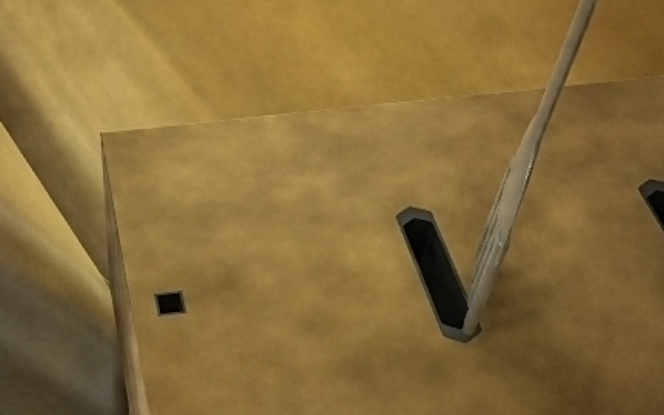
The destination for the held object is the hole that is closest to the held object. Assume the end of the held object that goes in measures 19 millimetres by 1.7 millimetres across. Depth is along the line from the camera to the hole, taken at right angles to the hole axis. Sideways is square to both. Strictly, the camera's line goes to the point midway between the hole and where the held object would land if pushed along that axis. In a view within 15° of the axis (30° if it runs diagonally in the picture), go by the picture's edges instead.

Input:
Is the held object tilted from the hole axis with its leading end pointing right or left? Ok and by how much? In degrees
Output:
left, 1 degree
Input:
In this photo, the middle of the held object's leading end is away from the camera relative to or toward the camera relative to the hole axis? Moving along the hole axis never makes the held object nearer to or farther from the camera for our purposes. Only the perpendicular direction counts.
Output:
toward
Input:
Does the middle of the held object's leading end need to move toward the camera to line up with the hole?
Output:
no
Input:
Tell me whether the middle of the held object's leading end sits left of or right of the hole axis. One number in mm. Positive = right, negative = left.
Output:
+6.1
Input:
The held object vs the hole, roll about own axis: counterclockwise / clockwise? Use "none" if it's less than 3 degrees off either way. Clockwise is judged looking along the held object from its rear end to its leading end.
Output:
clockwise
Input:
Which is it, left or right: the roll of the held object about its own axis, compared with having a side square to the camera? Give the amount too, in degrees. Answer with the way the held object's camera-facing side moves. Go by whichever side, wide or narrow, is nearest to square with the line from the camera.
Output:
right, 9 degrees
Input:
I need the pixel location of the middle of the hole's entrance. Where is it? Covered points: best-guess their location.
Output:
(436,271)
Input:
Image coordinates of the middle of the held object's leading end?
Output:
(474,290)
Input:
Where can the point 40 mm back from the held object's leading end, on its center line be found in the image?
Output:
(559,80)
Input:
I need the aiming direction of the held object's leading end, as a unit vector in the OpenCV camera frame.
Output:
[-0.03, 0.62, 0.79]
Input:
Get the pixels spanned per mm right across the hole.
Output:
6.8
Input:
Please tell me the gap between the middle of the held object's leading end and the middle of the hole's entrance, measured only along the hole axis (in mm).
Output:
1.2 mm
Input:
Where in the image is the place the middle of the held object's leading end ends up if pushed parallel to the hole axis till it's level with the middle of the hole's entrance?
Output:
(472,295)
